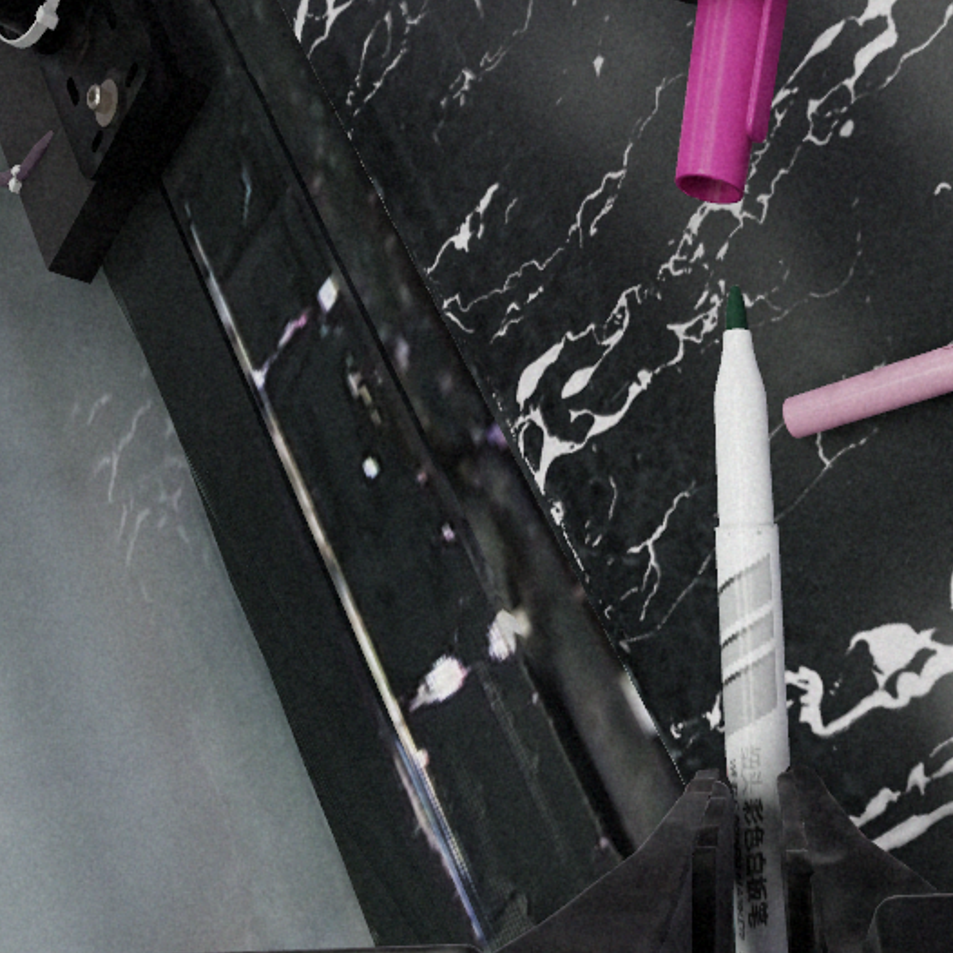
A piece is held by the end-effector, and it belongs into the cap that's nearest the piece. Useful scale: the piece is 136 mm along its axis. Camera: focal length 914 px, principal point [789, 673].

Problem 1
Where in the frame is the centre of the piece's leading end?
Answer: [734, 285]

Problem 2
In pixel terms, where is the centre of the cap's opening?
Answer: [709, 189]

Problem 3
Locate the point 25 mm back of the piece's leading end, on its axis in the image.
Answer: [743, 453]

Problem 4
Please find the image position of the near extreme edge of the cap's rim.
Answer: [710, 178]

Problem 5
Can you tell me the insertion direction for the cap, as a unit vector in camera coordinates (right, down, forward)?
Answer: [0.16, -0.98, -0.12]

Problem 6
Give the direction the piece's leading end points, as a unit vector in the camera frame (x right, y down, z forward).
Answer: [-0.04, -0.99, -0.13]

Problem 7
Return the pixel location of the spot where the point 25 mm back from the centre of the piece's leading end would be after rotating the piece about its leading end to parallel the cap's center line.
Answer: [709, 451]

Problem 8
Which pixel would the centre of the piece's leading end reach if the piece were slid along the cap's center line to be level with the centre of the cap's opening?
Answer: [750, 183]

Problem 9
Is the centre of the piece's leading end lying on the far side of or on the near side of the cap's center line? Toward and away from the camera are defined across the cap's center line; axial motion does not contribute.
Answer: Near side
